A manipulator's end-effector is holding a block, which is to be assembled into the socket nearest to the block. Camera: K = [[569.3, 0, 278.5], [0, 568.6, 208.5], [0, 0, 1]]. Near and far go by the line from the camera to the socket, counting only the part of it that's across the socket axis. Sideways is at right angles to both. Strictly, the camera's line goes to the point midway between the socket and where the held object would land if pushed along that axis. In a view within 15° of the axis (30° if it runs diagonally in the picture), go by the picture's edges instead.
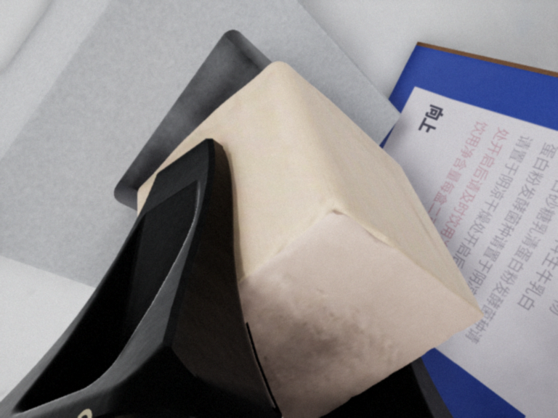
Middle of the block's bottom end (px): x=271, y=176
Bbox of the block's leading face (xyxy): [131, 49, 401, 268]
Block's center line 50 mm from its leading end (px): x=309, y=307
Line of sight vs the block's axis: 41°
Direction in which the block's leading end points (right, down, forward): [-0.19, -0.67, 0.72]
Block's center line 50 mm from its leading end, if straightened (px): x=384, y=262
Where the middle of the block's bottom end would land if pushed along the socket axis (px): x=248, y=158
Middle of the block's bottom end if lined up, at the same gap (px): x=261, y=176
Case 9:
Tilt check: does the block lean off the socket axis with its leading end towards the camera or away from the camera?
Away
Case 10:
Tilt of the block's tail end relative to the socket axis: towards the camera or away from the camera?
Towards
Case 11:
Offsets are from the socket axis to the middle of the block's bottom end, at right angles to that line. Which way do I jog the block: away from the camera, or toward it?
toward
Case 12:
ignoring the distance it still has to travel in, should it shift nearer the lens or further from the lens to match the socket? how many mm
nearer the lens, 3.4 mm
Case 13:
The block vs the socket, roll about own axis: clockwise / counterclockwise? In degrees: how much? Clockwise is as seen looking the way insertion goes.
Counterclockwise, 1°
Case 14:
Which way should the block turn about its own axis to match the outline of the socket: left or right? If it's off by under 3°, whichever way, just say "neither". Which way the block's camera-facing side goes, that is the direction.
neither
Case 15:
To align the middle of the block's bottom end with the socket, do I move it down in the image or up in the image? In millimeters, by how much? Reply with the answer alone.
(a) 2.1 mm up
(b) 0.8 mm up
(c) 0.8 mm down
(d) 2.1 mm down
d
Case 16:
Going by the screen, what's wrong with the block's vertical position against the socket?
It's high
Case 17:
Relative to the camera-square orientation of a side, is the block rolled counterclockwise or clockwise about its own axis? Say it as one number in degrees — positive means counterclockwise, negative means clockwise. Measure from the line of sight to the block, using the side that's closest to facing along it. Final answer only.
+30
